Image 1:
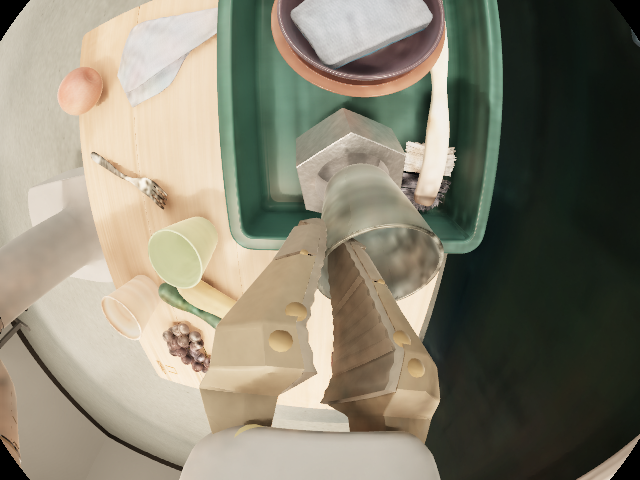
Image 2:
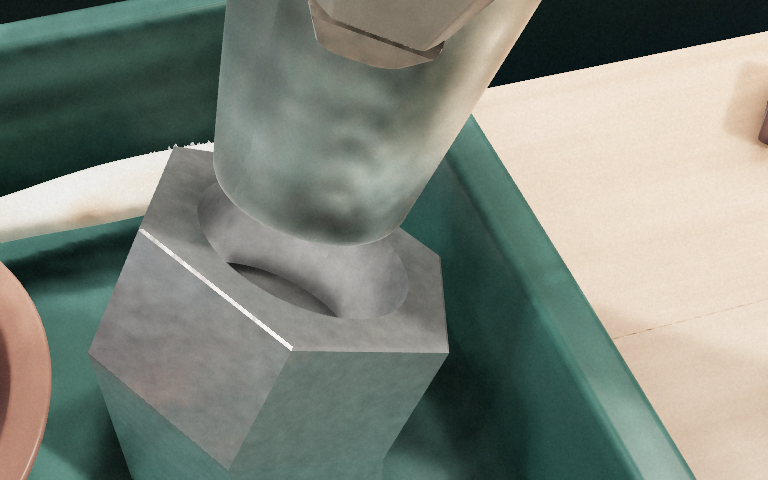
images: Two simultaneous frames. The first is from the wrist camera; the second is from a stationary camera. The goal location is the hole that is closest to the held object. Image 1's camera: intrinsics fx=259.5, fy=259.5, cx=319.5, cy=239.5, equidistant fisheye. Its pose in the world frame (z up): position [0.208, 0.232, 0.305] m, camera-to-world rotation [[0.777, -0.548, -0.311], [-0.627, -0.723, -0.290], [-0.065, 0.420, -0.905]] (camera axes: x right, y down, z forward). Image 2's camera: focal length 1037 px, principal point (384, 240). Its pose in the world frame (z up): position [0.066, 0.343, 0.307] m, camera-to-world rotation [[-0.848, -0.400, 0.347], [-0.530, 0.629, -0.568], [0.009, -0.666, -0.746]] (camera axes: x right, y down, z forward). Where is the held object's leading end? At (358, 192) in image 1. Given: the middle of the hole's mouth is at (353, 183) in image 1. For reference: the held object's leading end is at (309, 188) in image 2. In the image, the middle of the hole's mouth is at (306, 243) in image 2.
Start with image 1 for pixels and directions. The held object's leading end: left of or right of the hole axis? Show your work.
Leading end at (358, 192), hole at (353, 183)
Gap along the axis ≈ 17.3 mm
Pushed straight in, it lands at (355, 178)
Its miss has a component of 3.6 px right
Scale that way ≈ 1.17 px/mm
Offset = 3.6 / 1.17 = 3.1 mm
Answer: Right
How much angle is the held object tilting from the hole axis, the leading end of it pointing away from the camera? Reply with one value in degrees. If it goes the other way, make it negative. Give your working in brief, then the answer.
If it were straight, the held object would be seen about 46° from end-on
It's seen about 37° from end-on
Its back end leans 46 - 37 = 9° closer to the camera, so its leading end points farther from the camera
Answer: 9
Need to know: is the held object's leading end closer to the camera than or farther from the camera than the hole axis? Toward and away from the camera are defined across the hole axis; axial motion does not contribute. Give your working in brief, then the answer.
Image 1: leading end at (358, 192), hole at (353, 183)
Image 2: leading end at (309, 188), hole at (306, 243)
Let g be the gap along the axis, d the offset away from image 1's camera, and s the offset to the right in image 1
s ≈ 3.1 mm
In image 1 it looks 7.7 mm out along the axis: 0.69 g + 0.72 d - 0.01 s = 7.7
In image 2 it looks -6.1 mm across the axis (right is positive): 0.65 d - 0.76 s = -6.1
Solving: g = 17.2 mm, d = -5.8 mm
Answer: Closer
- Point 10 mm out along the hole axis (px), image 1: (354, 191)
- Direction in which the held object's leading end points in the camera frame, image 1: [-0.06, -0.72, 0.69]
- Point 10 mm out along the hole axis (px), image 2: (320, 215)
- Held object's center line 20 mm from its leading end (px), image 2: (330, 127)
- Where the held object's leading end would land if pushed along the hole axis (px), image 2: (285, 237)
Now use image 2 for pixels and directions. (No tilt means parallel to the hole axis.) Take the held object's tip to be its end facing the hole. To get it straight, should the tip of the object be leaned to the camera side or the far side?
Lean it 5° to the camera side.
